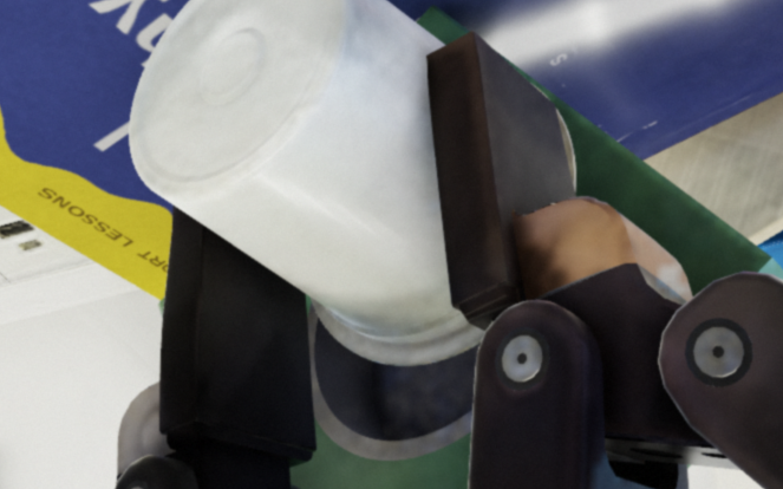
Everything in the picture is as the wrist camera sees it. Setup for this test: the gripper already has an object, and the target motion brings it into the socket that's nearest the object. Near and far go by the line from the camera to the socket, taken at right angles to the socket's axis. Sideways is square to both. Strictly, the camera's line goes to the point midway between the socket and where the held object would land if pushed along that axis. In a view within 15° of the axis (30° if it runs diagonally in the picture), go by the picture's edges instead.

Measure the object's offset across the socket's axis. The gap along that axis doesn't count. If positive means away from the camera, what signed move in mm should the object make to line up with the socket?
+4.4 mm

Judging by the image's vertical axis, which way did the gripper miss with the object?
Up

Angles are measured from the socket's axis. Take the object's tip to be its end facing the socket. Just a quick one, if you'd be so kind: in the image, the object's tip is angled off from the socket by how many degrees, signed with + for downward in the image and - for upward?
-2°

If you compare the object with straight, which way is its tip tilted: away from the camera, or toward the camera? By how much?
Away from the camera, 9 degrees

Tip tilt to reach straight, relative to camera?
9° toward the camera.
